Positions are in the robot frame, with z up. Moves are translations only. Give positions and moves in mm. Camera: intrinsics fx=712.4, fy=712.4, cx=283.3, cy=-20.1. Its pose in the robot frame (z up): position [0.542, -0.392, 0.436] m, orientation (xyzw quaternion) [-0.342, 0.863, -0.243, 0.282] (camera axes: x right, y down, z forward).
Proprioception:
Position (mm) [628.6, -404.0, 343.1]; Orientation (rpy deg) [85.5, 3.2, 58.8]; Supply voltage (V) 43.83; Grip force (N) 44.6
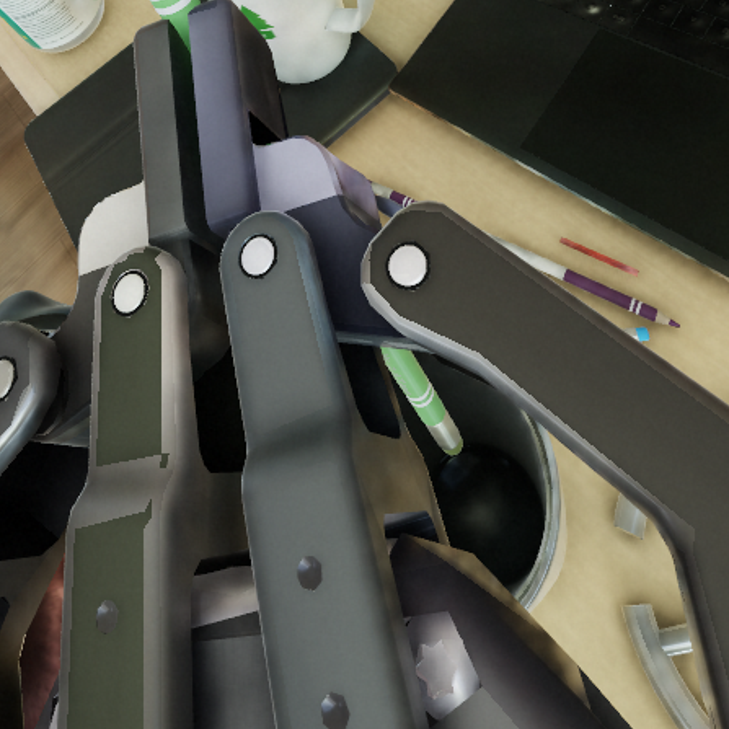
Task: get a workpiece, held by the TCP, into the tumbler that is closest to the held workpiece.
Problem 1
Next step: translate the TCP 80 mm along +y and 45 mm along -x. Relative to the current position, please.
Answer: [-45.0, 80.0, 0.0]
